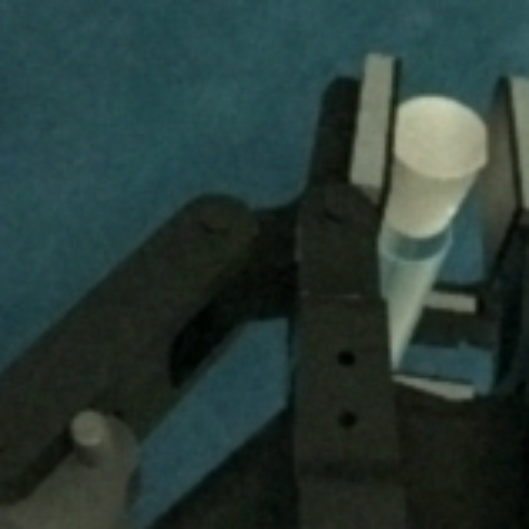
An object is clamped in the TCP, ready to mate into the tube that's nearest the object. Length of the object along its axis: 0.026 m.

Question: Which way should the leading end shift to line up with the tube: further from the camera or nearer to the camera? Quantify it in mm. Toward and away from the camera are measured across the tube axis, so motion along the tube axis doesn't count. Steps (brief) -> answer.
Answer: Leading end at x=415, y=209, tube at x=409, y=226
Gap along the axis ≈ 15.1 mm
Pushed straight in, it lands at x=402, y=247
Its miss has a component of 22.3 px nearer to the camera
Scale that way ≈ 3.45 px/mm
Offset = 22.3 / 3.45 = 6.5 mm
Final answer: Further, 6.5 mm
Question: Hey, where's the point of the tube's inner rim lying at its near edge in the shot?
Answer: x=398, y=256
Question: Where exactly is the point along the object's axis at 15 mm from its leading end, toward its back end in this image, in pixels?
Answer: x=428, y=168
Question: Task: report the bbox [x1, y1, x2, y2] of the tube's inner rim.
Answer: [370, 194, 447, 259]
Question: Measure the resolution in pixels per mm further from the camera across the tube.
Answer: 3.4
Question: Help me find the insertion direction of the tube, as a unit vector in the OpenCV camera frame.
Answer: [-0.21, 0.66, 0.72]
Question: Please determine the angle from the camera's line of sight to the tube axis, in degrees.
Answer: 37°
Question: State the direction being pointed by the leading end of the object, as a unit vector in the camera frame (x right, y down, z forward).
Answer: [-0.18, 0.65, 0.74]
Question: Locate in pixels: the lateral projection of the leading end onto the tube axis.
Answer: x=422, y=188
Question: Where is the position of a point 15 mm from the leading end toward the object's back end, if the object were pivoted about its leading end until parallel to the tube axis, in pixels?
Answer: x=430, y=167
